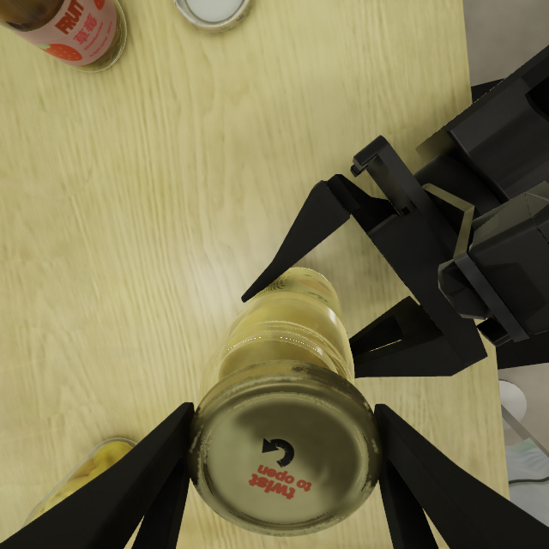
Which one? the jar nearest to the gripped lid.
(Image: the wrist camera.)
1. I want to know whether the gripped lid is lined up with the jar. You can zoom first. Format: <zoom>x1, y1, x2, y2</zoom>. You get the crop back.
<zoom>130, 209, 470, 549</zoom>
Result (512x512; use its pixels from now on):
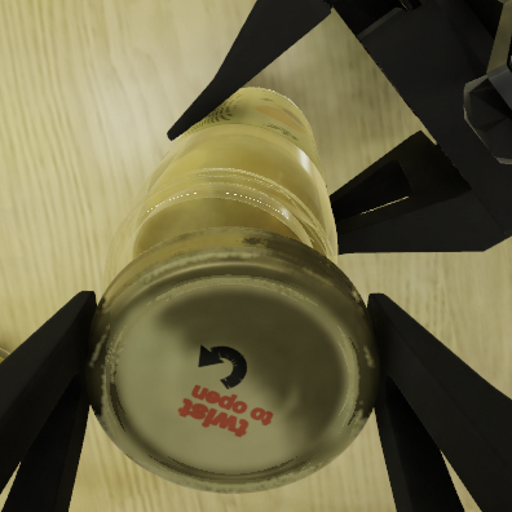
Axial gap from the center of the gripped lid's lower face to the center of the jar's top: 7.0 mm
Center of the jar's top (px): (216, 301)

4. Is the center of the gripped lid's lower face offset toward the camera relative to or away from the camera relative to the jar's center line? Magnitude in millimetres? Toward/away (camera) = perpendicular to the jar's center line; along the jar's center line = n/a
Away, 5.6 mm

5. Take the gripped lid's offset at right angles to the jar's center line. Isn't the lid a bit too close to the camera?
No
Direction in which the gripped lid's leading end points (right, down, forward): [0.01, -0.26, 0.96]
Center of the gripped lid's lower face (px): (231, 351)
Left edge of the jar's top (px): (101, 275)
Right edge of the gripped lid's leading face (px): (369, 370)

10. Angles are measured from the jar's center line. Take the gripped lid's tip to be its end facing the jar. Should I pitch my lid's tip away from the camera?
Yes.

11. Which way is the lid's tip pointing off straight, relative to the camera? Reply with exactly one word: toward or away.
toward
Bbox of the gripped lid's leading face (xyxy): [90, 225, 373, 460]
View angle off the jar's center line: 31°

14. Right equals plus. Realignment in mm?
-4.9 mm

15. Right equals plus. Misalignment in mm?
4.9 mm
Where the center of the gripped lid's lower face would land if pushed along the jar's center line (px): (234, 330)
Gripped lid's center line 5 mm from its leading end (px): (231, 371)
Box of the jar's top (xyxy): [100, 186, 337, 408]
